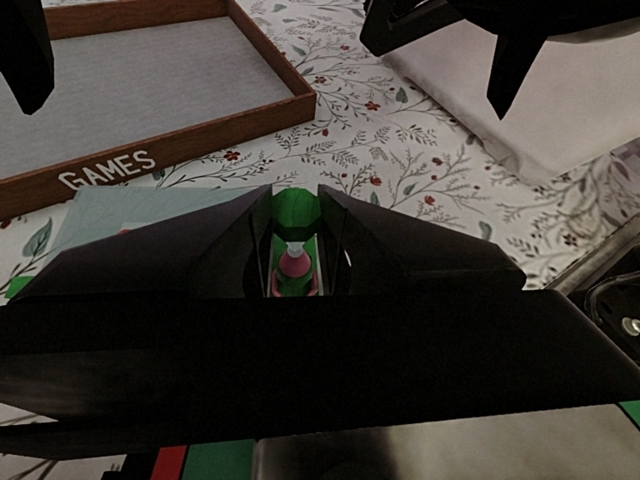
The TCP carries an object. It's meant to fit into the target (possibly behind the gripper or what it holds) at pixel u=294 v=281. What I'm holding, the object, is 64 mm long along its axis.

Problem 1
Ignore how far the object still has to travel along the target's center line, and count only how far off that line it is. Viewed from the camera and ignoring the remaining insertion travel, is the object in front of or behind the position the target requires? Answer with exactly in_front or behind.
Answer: behind
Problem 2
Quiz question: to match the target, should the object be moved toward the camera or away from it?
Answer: Toward it
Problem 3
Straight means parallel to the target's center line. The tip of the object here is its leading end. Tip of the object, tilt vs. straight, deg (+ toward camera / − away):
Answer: 8.2°
